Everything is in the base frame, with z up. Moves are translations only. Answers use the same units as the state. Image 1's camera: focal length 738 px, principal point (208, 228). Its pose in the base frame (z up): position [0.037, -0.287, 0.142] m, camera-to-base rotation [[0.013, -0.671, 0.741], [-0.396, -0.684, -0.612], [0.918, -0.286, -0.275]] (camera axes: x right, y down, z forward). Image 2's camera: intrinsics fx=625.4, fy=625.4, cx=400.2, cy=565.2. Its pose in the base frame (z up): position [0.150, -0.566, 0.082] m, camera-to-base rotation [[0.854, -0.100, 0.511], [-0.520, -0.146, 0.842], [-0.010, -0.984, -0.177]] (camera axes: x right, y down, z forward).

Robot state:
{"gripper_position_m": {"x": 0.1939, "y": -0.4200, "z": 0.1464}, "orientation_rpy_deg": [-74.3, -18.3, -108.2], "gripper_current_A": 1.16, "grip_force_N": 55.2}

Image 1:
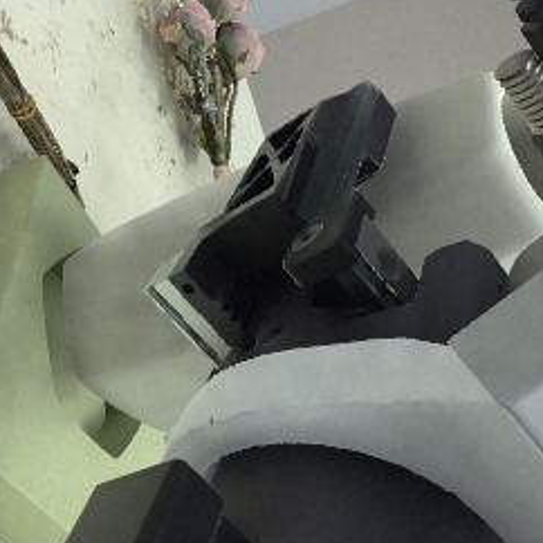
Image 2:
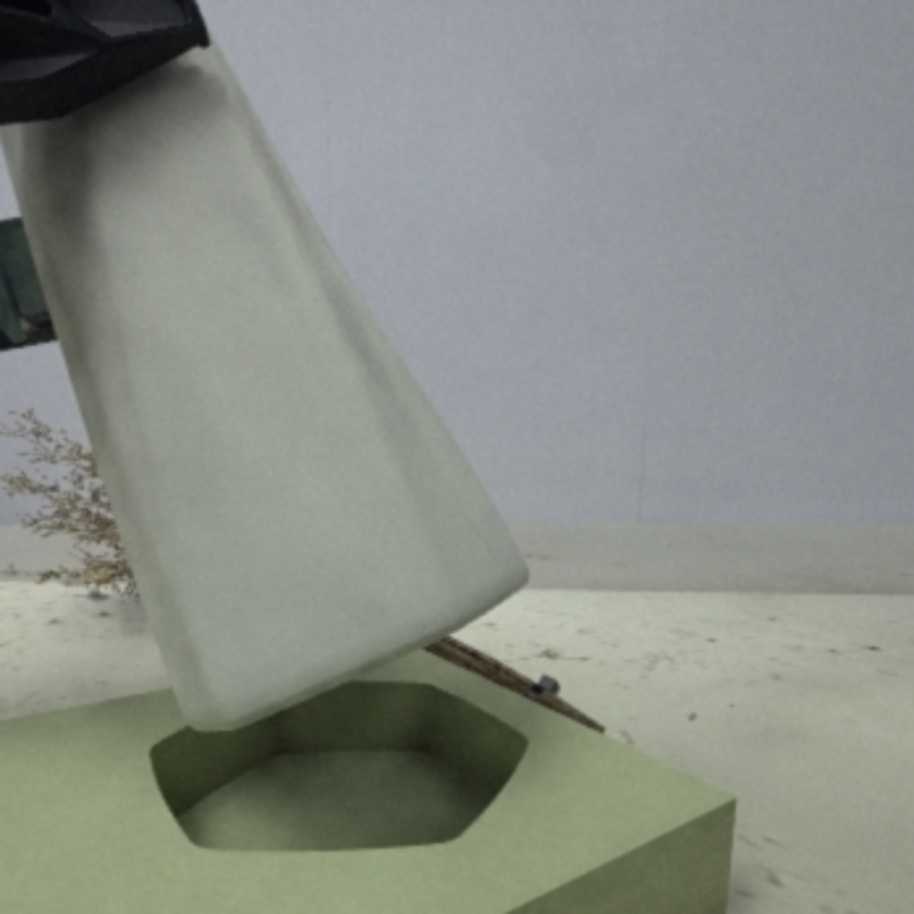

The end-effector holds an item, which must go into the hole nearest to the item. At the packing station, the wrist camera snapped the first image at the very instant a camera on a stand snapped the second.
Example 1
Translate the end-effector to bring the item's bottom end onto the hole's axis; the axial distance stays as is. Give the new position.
{"x": 0.1885, "y": -0.4199, "z": 0.1464}
